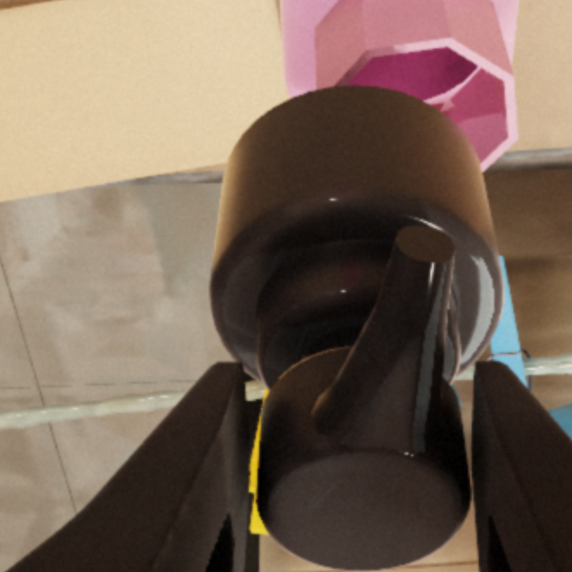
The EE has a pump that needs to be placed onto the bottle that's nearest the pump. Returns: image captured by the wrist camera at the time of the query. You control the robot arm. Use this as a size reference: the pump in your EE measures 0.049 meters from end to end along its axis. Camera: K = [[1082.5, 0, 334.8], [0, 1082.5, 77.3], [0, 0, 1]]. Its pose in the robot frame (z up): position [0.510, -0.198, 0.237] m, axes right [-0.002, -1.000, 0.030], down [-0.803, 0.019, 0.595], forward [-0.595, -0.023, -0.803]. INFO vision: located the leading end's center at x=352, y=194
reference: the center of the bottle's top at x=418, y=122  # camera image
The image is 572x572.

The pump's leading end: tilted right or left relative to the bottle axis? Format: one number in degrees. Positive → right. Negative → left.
1
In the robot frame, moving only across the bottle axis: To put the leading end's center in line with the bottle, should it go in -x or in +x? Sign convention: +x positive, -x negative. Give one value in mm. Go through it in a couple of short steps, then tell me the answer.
Move right ≈ 10.1 mm, along [0.11, -0.99, 0.00]
Move away from the camera ≈ -1.8 mm, along [-0.99, -0.11, 0.00]
x: 10.1 × 0.11 + -1.8 × -0.99 = 2.9 mm
Answer: 2.9
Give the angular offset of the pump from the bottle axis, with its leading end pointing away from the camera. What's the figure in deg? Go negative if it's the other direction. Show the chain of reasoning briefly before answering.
Leading end at x=352, y=194
30 mm back along its center line: x=358, y=363
If it were straight, that would be at x=364, y=375
The difference has a component of 11.9 px towards the camera
At about 5.73 px/mm, that's 11.9 / 5.73 = 2.1 mm
Its back end leans asin(2.1 / 30) = 4° that way, so its leading end points away from the camera
Answer: 4
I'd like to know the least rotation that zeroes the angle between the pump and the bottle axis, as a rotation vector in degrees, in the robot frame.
[1, -4, 0]
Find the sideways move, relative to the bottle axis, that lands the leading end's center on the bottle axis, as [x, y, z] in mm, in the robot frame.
[2.8, -9.9, 0.0]
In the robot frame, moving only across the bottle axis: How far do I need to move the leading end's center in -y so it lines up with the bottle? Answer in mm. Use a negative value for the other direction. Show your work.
Move right ≈ 10.1 mm, along [0.11, -0.99, 0.00]
Move away from the camera ≈ -1.8 mm, along [-0.99, -0.11, 0.00]
y: 10.1 × -0.99 + -1.8 × -0.11 = -9.8 mm
Answer: 9.8
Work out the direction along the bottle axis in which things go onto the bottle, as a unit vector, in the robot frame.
[0.00, 0.00, -1.00]
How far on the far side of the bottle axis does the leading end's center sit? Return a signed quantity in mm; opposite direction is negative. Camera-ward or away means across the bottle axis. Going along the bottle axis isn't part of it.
1.8
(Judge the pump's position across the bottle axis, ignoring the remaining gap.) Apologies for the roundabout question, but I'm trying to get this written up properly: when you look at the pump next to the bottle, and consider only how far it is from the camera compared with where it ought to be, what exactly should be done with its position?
Move it closer to the camera
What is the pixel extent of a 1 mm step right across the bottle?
7.0
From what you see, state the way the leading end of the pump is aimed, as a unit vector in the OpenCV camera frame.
[-0.01, -0.54, 0.84]
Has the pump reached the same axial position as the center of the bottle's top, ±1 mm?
No
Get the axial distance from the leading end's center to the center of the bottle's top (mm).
11.7 mm
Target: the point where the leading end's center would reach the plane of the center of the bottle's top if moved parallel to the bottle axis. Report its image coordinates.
x=349, y=139
